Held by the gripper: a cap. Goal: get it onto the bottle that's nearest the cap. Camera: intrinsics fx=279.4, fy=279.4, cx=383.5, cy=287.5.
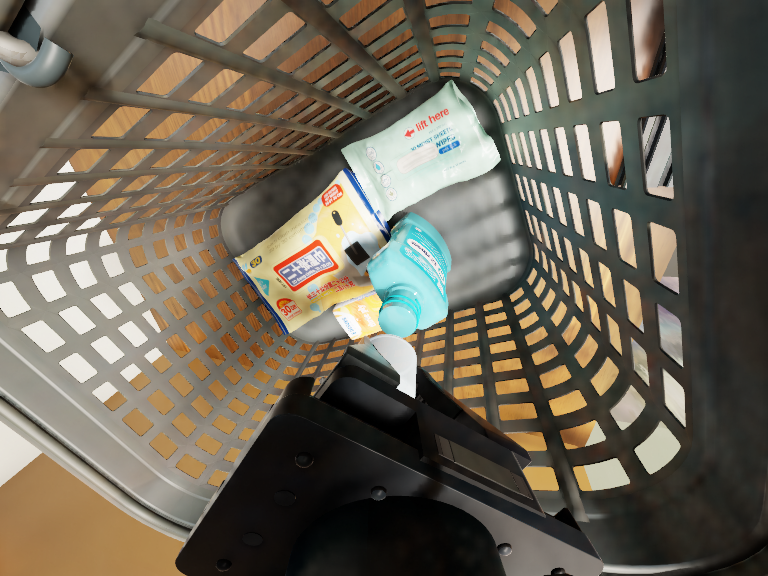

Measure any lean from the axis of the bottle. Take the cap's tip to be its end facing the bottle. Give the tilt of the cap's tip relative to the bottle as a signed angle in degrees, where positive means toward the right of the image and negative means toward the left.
-8°

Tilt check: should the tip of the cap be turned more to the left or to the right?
right

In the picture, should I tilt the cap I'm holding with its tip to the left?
No

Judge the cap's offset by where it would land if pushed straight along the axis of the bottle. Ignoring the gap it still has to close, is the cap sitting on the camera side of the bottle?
No

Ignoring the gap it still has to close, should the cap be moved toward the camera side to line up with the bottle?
Yes

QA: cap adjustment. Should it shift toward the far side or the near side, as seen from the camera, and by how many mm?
Near side, 6 mm
